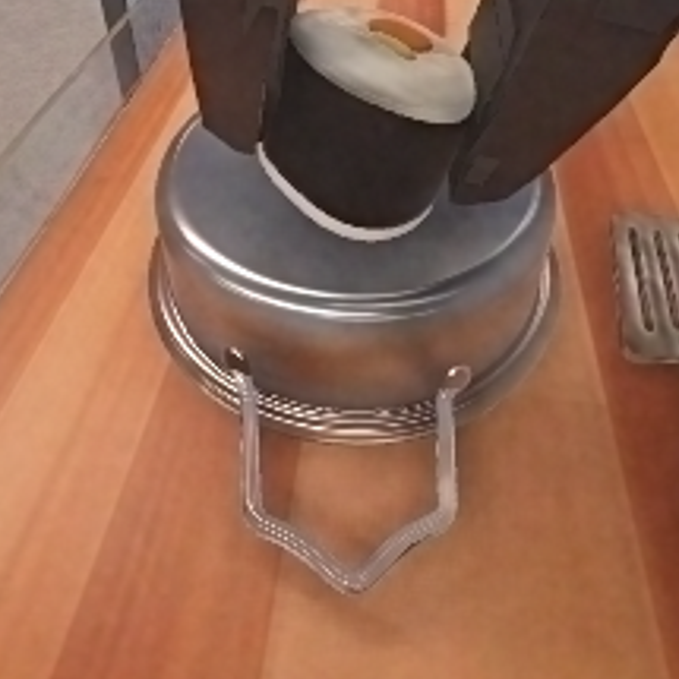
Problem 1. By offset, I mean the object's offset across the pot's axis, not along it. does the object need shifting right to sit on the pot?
yes

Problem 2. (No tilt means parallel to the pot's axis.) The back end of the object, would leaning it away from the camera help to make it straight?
No

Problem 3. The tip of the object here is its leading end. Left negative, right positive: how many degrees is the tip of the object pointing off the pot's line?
-14°

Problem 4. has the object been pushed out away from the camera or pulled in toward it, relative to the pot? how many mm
pulled in toward the camera, 16.2 mm

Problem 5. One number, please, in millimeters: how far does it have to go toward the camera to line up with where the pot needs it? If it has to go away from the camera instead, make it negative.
-16.2 mm
